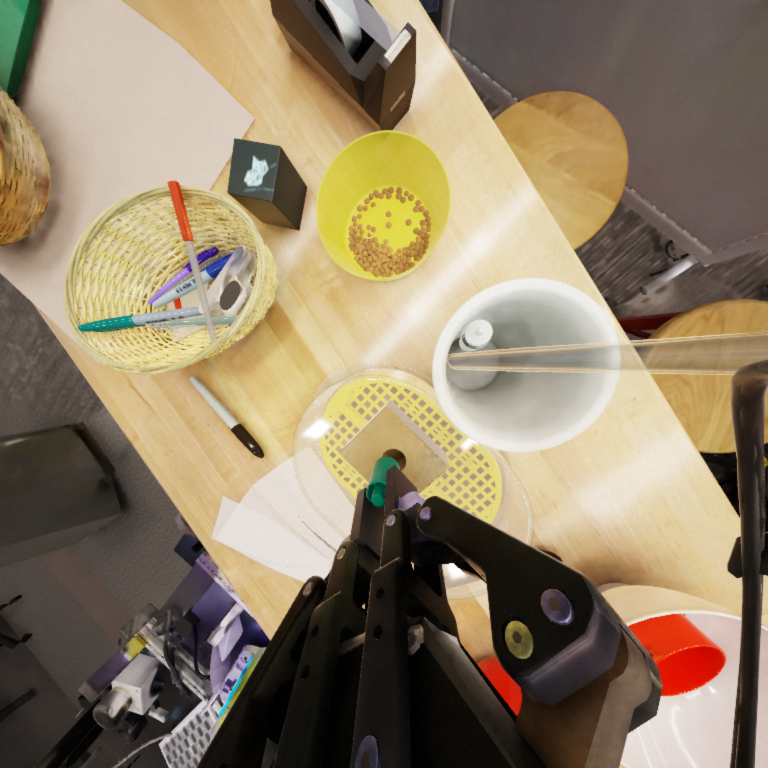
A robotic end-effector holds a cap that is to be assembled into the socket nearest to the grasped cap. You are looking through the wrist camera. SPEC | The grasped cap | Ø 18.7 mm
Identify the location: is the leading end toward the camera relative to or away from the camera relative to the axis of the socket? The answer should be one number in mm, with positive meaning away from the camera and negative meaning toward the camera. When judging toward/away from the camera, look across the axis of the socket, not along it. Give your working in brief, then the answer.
Leading end at (386, 468), socket at (393, 460)
Gap along the axis ≈ 15.6 mm
Pushed straight in, it lands at (389, 459)
Its miss has a component of 0.5 px toward the camera
Scale that way ≈ 1.2 px/mm
Offset = 0.5 / 1.2 = 0.4 mm
=> -0.4
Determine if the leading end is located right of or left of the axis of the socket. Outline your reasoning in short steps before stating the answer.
Leading end at (386, 468), socket at (393, 460)
Gap along the axis ≈ 15.6 mm
Pushed straight in, it lands at (389, 459)
Its miss has a component of 4.4 px left
Scale that way ≈ 1.29 px/mm
Offset = 4.4 / 1.29 = 3.4 mm
=> left
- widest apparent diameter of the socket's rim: 25 px
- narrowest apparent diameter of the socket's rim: 23 px
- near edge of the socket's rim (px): (396, 449)
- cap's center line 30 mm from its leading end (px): (379, 494)
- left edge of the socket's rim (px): (381, 457)
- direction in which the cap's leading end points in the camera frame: [0.15, -0.13, 0.98]
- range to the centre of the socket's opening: 18.7 cm
